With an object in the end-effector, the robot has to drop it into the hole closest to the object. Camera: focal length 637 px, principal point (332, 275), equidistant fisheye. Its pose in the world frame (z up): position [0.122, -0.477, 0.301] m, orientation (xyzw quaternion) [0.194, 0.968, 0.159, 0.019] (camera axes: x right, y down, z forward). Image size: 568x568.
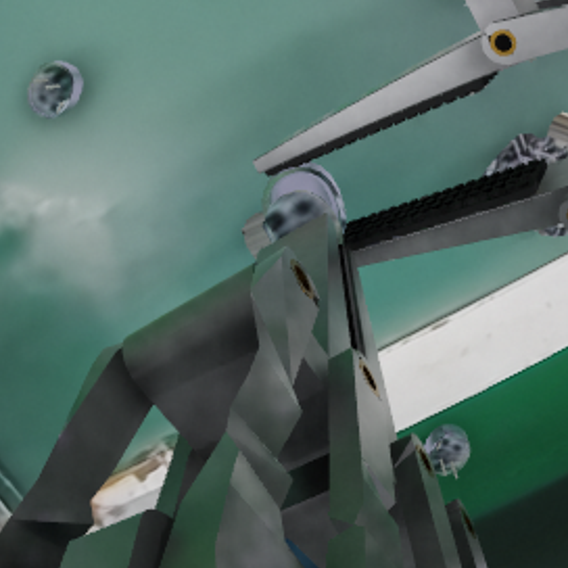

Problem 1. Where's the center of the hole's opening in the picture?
(304, 212)

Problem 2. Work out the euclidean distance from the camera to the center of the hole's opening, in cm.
18.5 cm

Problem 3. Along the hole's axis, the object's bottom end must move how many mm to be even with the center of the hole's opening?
Can't tell exactly when looking along the axis: roughly 0 to 10 mm. A look from the side would help.

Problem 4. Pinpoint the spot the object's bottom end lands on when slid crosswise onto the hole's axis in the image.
(304, 218)

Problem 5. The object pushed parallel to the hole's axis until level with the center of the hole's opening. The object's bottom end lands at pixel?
(304, 224)

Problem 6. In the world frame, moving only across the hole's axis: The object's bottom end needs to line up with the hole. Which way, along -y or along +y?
-y

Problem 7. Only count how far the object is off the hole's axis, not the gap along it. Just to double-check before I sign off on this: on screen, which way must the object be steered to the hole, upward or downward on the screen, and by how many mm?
Upward, 4 mm

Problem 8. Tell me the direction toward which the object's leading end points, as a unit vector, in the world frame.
[-0.04, -0.11, -0.99]

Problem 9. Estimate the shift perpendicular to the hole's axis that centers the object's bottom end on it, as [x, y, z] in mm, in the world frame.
[-1.4, -3.3, 0.0]

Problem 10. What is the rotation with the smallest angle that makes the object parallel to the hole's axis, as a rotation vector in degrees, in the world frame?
[6, -2, 0]

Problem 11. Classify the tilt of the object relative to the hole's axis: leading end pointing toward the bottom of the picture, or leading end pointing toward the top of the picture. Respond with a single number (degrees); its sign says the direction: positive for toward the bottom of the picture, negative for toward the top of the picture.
-7
